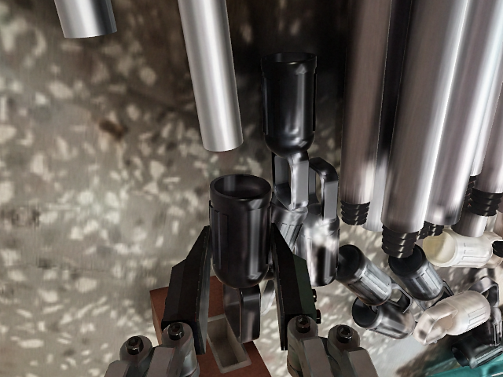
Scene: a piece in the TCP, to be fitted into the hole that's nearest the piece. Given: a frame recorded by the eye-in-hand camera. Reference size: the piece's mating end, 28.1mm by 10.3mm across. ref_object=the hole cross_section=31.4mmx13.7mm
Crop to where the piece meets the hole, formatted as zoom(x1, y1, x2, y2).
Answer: zoom(120, 77, 420, 377)
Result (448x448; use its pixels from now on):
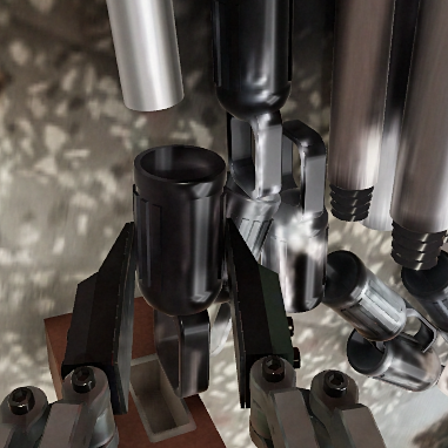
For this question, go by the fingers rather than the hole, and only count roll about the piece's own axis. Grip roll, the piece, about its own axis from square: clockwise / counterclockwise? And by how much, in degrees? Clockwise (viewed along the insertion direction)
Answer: counterclockwise, 21 degrees
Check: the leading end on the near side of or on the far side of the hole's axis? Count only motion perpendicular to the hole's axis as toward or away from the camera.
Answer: far side
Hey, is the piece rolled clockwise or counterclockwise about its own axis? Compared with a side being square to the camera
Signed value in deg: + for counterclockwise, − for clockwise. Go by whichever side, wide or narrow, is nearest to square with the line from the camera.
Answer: +23
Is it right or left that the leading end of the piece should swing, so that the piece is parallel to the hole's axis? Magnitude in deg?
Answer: right, 1 degree
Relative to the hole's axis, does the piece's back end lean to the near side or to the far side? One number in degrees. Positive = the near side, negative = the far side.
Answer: -1
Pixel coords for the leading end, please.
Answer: [180, 376]
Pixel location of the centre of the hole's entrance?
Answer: [156, 393]
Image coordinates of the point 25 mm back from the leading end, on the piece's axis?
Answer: [181, 319]
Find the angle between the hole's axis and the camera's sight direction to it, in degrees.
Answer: 43 degrees
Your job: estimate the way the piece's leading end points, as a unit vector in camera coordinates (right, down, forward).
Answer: [-0.04, 0.91, 0.42]
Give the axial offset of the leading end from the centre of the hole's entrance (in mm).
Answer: 4.8 mm
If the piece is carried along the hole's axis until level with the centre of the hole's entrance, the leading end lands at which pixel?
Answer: [179, 386]
